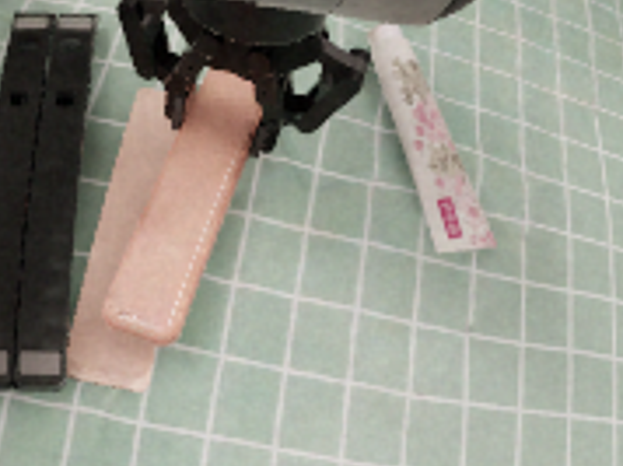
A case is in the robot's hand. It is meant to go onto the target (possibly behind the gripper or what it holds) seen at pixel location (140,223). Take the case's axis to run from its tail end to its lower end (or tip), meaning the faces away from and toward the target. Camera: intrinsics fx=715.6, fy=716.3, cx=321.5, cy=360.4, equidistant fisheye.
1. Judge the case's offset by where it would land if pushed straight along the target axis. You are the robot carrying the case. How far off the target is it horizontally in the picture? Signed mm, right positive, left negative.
+29.7 mm
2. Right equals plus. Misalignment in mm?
29.7 mm
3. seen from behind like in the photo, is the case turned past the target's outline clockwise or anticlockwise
clockwise
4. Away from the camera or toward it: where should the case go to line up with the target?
Toward it
